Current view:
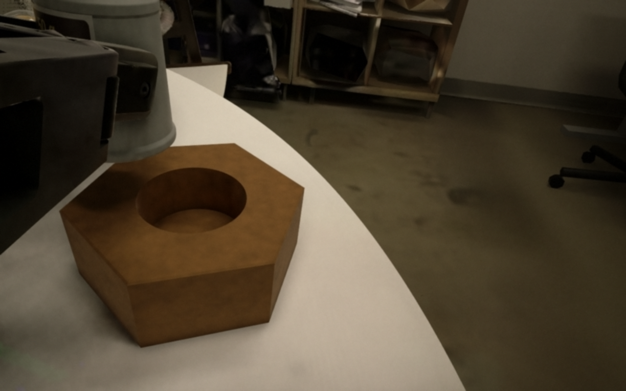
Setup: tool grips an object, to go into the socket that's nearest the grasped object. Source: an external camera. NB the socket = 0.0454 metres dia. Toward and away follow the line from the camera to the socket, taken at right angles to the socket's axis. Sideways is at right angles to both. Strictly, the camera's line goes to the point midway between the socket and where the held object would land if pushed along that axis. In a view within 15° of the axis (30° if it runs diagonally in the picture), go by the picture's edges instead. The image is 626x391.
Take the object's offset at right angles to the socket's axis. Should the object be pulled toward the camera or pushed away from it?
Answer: pulled

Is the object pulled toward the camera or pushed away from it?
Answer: pushed

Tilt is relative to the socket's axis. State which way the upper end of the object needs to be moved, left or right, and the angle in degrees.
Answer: Left, 3 degrees

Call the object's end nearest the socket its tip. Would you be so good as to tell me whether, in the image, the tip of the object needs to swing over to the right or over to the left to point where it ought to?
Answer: It needs to swing 3° over to the right.

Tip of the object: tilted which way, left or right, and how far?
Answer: 3° to the left

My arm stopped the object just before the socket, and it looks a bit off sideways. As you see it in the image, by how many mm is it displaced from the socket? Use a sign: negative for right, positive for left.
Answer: +25.9 mm

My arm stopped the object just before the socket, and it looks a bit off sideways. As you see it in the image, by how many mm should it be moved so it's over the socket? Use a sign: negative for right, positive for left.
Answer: -25.9 mm

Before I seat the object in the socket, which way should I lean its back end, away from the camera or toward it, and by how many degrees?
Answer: Toward the camera, by 4 degrees.
